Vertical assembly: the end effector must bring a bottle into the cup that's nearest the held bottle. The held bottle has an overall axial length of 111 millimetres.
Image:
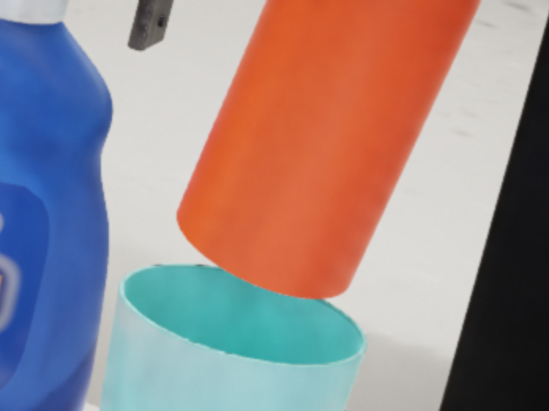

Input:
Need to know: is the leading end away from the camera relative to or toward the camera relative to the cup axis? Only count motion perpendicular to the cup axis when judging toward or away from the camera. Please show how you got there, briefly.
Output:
Leading end at [263, 248], cup at [243, 313]
Gap along the axis ≈ 14.6 mm
Pushed straight in, it lands at [244, 320]
Its miss has a component of 6.7 px toward the camera
Scale that way ≈ 1.8 px/mm
Offset = 6.7 / 1.8 = 3.7 mm
Final answer: toward

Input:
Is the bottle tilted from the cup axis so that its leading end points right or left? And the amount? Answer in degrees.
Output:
left, 9 deg

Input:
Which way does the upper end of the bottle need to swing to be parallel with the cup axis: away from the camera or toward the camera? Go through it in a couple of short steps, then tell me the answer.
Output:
If it were straight, the bottle would be seen about 72° from end-on
It's seen about 66° from end-on
Its upper end leans 72 - 66 = 6° toward the camera, so its leading end points away from the camera
Final answer: away

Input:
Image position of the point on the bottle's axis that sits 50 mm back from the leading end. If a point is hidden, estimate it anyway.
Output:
[368, 12]

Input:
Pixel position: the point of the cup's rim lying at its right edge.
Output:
[362, 344]

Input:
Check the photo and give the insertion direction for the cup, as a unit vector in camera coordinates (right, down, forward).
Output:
[-0.24, 0.91, 0.33]
